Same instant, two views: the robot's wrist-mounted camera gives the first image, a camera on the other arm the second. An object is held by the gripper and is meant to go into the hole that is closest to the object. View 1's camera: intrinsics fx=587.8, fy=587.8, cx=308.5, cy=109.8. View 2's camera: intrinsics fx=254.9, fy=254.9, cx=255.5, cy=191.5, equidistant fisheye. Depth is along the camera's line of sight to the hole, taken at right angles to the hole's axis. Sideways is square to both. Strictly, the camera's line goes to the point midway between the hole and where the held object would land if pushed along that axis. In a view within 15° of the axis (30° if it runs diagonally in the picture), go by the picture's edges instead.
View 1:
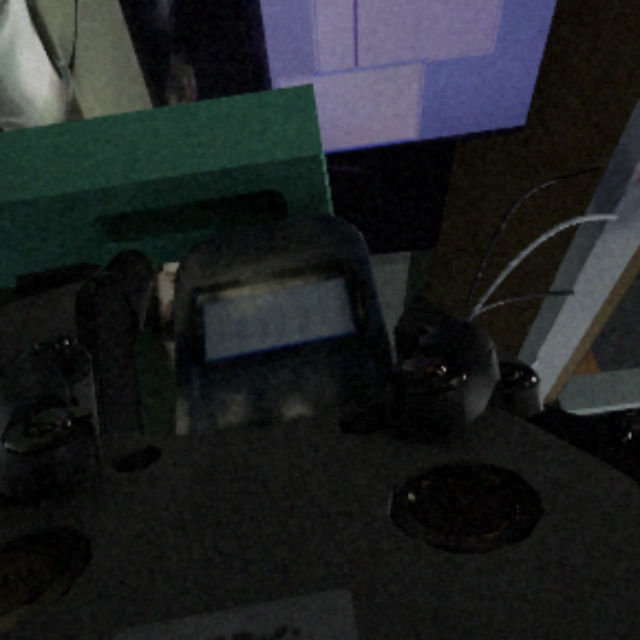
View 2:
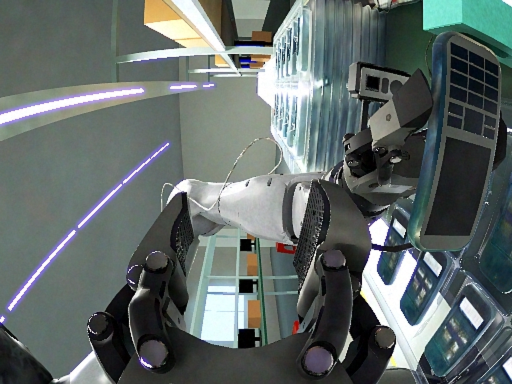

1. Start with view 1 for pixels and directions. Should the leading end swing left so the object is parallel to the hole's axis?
no
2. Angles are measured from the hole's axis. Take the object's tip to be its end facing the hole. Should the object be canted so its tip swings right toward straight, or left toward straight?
Right
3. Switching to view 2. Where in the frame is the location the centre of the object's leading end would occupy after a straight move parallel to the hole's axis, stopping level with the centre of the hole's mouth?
(469, 35)
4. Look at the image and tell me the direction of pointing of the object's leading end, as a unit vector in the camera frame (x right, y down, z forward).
[0.08, -0.95, -0.29]
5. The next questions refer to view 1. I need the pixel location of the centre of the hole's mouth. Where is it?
(190, 219)
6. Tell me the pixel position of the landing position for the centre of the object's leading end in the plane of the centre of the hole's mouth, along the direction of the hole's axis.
(267, 219)
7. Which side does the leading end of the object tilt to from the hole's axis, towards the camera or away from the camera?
towards
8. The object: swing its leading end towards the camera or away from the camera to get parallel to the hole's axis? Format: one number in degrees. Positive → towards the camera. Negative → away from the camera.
-8
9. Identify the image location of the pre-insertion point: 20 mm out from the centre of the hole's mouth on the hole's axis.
(186, 281)
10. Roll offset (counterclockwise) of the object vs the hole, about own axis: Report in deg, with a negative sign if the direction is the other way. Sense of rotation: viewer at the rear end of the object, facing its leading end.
0
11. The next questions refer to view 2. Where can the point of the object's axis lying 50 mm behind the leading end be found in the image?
(466, 122)
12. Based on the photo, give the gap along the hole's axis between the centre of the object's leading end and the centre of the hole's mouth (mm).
4 mm
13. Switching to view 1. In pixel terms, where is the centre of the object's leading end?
(267, 229)
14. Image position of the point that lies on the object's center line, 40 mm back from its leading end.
(285, 374)
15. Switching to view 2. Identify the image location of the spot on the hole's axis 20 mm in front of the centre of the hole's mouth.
(484, 75)
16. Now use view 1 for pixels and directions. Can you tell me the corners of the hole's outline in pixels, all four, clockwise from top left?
(84, 217), (282, 187), (290, 221), (105, 249)
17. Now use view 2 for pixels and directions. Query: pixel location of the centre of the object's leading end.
(469, 41)
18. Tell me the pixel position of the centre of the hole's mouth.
(486, 46)
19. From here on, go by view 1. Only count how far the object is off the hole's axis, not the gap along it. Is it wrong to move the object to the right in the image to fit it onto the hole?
Yes
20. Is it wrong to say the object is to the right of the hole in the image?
No
